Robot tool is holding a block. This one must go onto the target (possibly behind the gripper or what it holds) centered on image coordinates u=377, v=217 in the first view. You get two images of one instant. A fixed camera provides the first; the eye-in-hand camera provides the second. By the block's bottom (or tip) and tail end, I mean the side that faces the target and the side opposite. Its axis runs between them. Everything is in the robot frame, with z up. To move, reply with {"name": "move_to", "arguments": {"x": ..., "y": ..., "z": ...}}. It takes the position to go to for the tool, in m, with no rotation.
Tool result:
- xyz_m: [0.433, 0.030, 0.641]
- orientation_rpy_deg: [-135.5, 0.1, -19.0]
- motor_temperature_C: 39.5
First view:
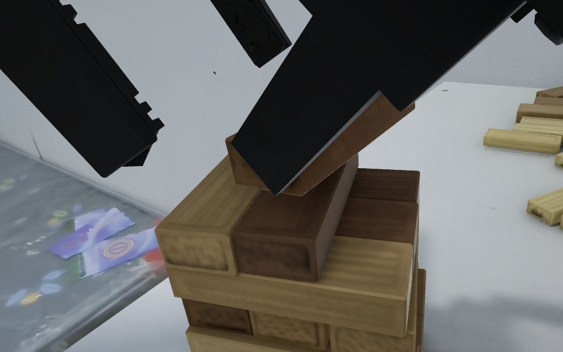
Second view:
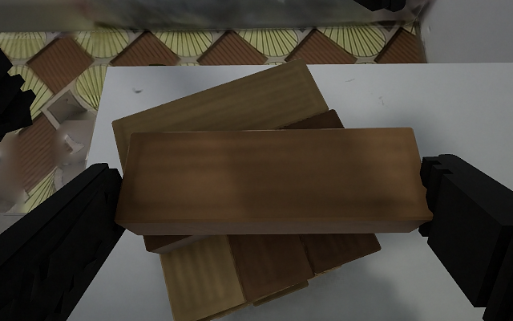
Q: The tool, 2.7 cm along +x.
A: {"name": "move_to", "arguments": {"x": 0.460, "y": 0.030, "z": 0.641}}
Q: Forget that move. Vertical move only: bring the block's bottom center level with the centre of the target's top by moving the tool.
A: {"name": "move_to", "arguments": {"x": 0.433, "y": 0.030, "z": 0.619}}
